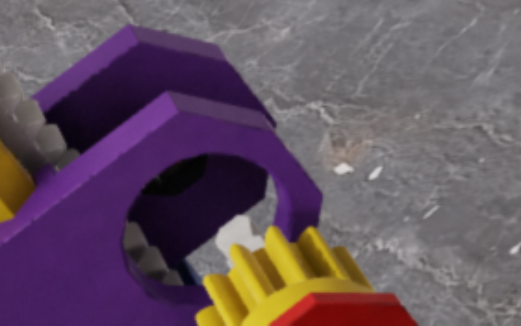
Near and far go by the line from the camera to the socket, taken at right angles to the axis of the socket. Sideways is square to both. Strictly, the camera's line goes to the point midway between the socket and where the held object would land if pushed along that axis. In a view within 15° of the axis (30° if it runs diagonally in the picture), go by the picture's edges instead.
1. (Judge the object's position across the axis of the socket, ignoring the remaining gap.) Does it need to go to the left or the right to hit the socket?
left

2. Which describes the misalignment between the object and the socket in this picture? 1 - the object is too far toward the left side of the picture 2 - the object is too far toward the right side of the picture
2

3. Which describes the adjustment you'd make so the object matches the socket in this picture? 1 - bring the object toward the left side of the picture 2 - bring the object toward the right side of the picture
1

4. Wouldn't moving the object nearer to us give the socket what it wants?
No

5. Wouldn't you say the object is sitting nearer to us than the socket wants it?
Yes

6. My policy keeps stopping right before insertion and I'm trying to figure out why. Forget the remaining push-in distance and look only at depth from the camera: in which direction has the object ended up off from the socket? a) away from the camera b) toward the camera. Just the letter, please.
b
